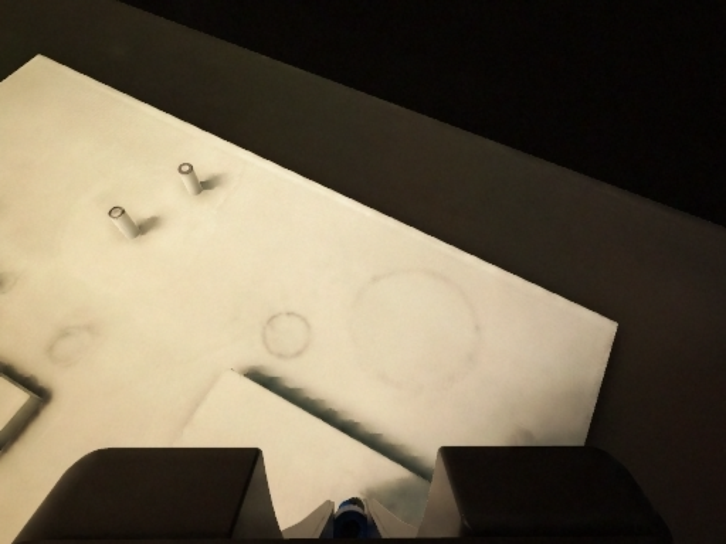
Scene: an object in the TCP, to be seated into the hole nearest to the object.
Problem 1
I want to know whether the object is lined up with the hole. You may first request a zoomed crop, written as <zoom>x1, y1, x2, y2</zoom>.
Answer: <zoom>280, 394, 430, 544</zoom>
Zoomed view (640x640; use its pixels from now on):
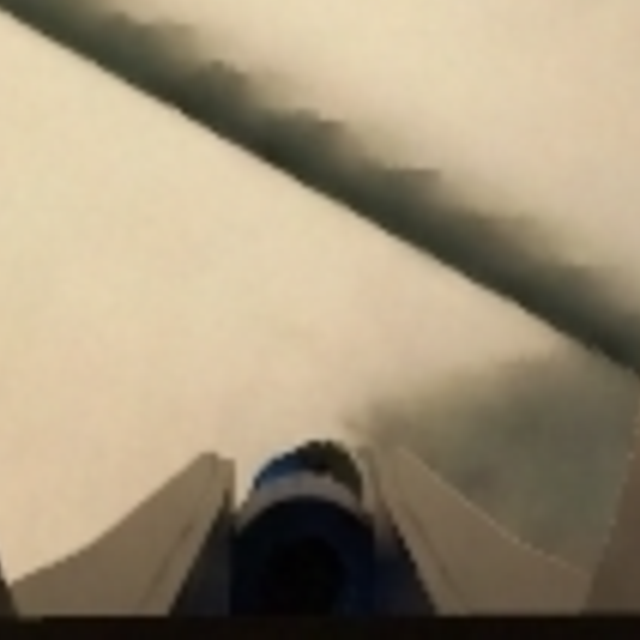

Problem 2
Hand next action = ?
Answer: Tilt the object's back end 10.5° up in the image, pivoting on its leading end. Move the object 2.6 mm right. Then guide it straight in.
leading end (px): (293, 500)
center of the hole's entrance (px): (321, 496)
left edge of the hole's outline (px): (271, 496)
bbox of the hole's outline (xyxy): [272, 441, 371, 554]
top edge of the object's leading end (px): (294, 449)
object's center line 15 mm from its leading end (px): (299, 544)
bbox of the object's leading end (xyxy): [248, 450, 338, 550]
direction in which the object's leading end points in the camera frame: [-0.06, 0.28, 0.96]
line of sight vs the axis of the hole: 2.1°

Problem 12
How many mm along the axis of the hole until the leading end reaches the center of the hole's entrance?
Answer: Can't tell exactly when looking along the axis: about 0 to 17 mm. A look from the side would help.
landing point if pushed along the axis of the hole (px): (292, 499)
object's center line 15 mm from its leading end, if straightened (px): (296, 505)
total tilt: 10.6°
